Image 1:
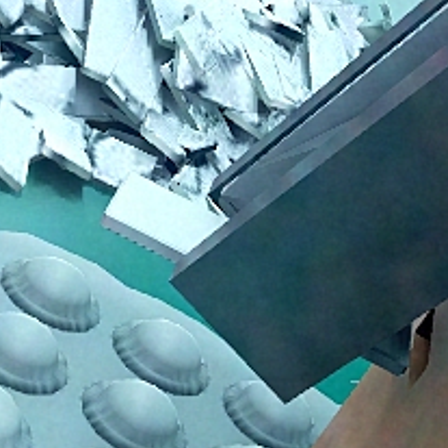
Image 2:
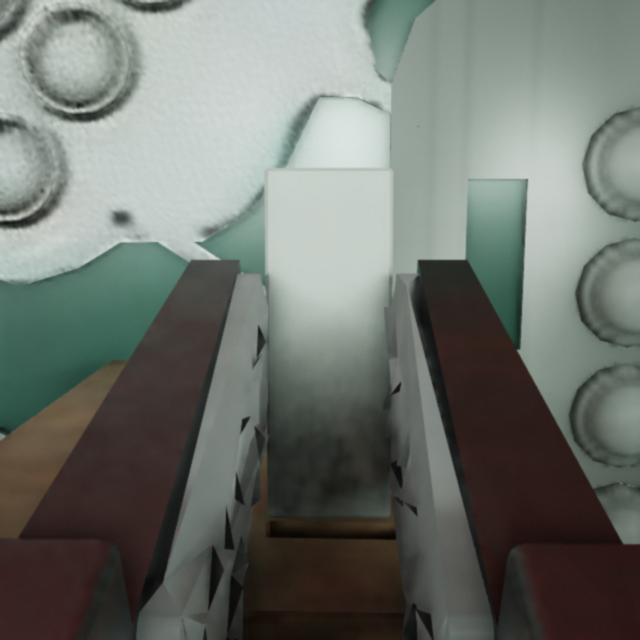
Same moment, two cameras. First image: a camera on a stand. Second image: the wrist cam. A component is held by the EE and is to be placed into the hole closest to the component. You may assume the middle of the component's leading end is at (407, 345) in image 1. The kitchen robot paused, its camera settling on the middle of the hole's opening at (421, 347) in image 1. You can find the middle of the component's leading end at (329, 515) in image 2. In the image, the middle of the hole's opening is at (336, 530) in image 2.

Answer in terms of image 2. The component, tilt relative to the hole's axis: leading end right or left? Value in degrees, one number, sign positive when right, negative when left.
+0.7

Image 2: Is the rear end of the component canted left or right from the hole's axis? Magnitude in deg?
left, 0.7°

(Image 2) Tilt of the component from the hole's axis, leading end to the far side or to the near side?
near side

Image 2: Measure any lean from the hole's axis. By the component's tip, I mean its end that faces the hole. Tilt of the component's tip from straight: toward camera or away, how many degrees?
Toward, 2.7°

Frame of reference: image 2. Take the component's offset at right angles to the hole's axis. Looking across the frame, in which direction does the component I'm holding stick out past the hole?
To the left.

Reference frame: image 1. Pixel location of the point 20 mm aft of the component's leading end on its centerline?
(224, 252)

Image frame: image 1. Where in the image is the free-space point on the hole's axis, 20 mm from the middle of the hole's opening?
(243, 246)

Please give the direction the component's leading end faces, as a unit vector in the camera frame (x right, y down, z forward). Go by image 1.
[0.89, 0.45, 0.02]

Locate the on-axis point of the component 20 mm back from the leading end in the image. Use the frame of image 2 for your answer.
(328, 302)

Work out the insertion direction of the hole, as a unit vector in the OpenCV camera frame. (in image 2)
[-0.01, 0.99, 0.16]

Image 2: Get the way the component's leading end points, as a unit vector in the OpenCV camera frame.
[0.00, 0.99, 0.11]

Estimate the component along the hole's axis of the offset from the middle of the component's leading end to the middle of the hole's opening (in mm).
1.3 mm

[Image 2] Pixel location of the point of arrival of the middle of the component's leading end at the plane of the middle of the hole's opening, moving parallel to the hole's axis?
(328, 529)

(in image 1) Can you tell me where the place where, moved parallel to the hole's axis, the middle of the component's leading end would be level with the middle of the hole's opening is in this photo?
(419, 352)

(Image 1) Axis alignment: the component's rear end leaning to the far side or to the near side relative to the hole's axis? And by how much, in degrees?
far side, 0.5°
